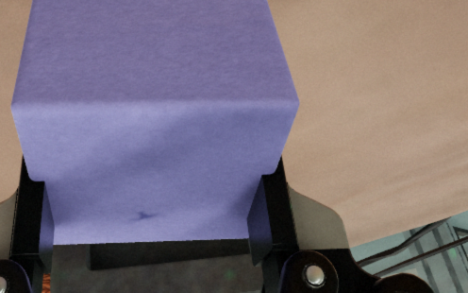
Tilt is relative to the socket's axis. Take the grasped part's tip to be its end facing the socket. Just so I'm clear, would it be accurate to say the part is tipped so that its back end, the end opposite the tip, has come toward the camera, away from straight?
No

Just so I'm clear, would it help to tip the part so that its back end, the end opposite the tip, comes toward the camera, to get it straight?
Yes

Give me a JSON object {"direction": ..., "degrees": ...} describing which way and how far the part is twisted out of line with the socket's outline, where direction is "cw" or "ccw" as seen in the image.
{"direction": "cw", "degrees": 4}

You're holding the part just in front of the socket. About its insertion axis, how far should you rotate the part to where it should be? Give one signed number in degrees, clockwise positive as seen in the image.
-4°

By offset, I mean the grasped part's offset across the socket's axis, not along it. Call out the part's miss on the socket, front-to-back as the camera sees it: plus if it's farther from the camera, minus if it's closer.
-3 mm

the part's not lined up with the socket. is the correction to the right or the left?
to the right

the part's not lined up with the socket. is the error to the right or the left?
to the left
